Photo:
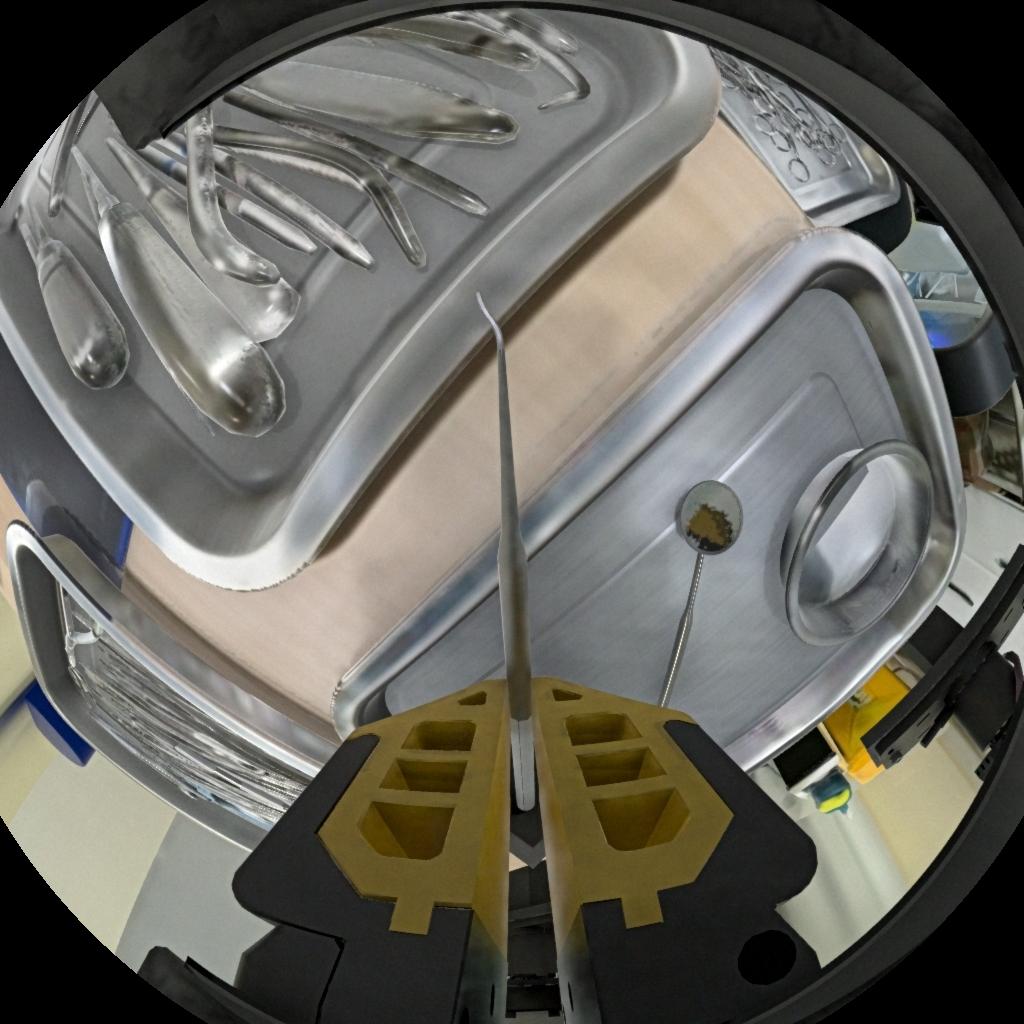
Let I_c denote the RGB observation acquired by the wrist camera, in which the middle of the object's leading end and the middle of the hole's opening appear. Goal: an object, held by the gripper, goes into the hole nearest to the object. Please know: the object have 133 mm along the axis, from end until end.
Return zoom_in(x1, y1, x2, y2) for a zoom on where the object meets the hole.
zoom_in(490, 750, 590, 850)
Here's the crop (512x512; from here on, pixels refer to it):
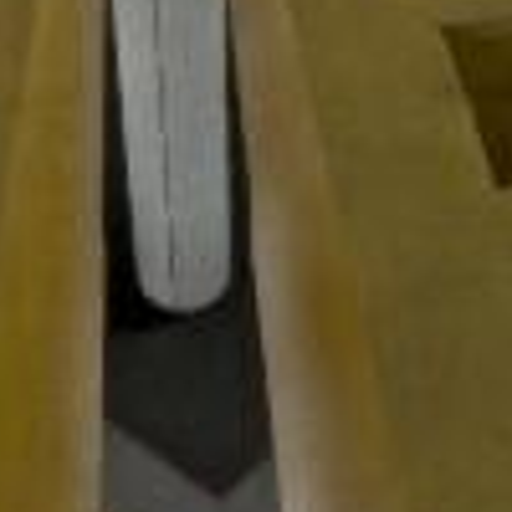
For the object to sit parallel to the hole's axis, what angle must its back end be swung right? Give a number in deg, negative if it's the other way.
1
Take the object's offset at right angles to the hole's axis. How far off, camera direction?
1.7 mm too close to the camera.
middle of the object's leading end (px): [184, 277]
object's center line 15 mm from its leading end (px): [177, 163]
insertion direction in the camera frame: [0.04, 0.93, 0.37]
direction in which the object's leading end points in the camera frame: [0.05, 0.92, 0.38]
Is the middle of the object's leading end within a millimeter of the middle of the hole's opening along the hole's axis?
yes
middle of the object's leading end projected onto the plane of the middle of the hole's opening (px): [184, 280]
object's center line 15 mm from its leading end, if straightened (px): [180, 162]
